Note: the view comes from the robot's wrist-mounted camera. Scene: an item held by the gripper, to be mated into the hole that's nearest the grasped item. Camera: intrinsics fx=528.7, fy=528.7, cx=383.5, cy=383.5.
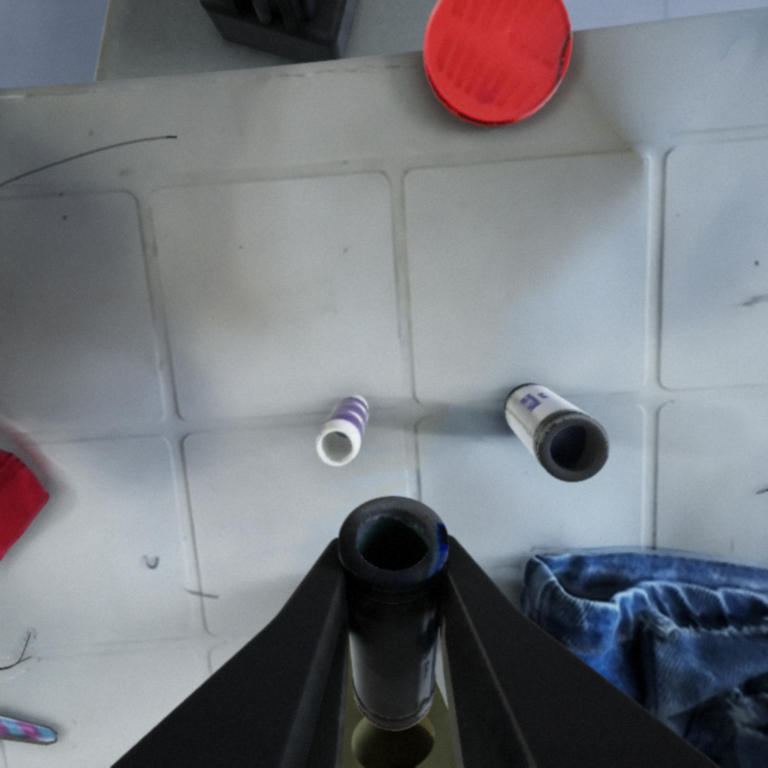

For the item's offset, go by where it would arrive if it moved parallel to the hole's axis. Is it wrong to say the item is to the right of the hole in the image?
No

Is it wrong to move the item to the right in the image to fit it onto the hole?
Yes

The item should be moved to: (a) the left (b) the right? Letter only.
a

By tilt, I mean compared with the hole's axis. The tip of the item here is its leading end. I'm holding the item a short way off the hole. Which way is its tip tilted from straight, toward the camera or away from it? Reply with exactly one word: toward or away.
away

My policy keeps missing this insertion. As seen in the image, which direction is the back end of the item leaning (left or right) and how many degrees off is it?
Right, 3 degrees

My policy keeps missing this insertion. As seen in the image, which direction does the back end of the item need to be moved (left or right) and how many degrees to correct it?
Left, 3 degrees

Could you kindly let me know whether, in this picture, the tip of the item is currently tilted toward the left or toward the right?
The tip is tilted toward the left.
